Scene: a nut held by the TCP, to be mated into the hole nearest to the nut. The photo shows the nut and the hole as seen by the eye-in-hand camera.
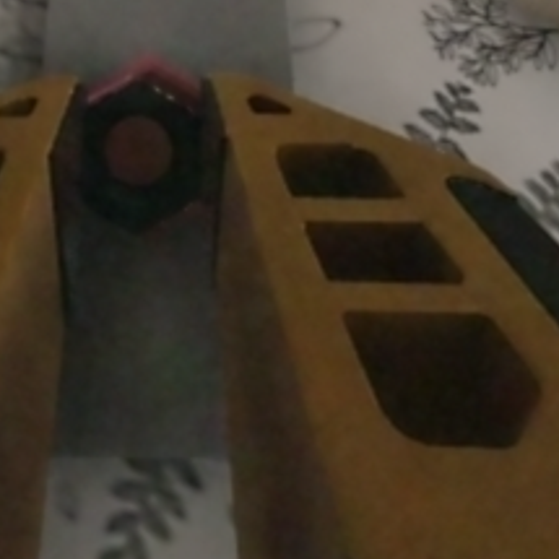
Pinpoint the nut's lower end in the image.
(138, 148)

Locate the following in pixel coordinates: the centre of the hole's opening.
(150, 142)

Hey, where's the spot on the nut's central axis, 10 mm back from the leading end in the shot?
(137, 155)

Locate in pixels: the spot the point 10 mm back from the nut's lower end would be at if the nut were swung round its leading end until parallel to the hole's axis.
(140, 142)

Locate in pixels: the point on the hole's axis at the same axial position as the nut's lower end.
(151, 139)

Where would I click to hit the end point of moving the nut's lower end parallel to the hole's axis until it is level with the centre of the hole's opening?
(138, 150)

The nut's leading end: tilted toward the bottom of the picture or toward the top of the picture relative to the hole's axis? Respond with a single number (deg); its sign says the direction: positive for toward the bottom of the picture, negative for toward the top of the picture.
-10

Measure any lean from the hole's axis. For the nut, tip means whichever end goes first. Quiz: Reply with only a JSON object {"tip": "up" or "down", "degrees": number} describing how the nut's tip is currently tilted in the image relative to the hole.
{"tip": "up", "degrees": 10}

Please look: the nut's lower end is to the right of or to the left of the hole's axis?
left

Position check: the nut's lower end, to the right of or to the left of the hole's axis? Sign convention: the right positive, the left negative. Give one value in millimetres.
-1.9

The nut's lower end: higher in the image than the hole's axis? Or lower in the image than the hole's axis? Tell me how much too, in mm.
lower, 1.2 mm
